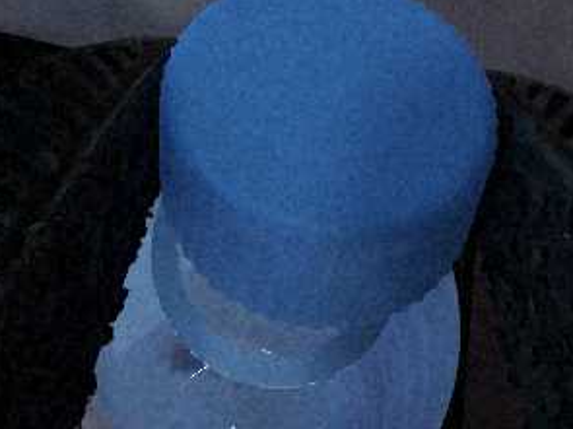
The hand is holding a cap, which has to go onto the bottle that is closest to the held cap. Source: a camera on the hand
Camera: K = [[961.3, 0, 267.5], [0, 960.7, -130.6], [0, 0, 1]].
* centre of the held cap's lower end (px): (315, 176)
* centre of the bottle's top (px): (283, 218)
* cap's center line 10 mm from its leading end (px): (326, 111)
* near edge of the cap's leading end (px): (280, 323)
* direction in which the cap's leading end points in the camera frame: [-0.07, 0.79, 0.61]
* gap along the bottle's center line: 22.6 mm
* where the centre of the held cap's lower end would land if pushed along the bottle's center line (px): (296, 249)
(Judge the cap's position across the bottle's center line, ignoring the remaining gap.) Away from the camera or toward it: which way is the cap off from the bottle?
toward
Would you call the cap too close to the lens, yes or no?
Yes
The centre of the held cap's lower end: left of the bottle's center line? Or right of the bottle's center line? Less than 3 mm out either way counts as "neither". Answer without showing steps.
neither
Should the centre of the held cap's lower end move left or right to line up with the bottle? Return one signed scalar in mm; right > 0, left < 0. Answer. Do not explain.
-2.3
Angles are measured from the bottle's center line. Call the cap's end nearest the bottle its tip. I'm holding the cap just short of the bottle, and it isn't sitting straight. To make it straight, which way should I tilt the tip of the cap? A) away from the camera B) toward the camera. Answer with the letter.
A
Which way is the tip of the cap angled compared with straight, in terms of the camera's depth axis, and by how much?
Toward the camera, 14°
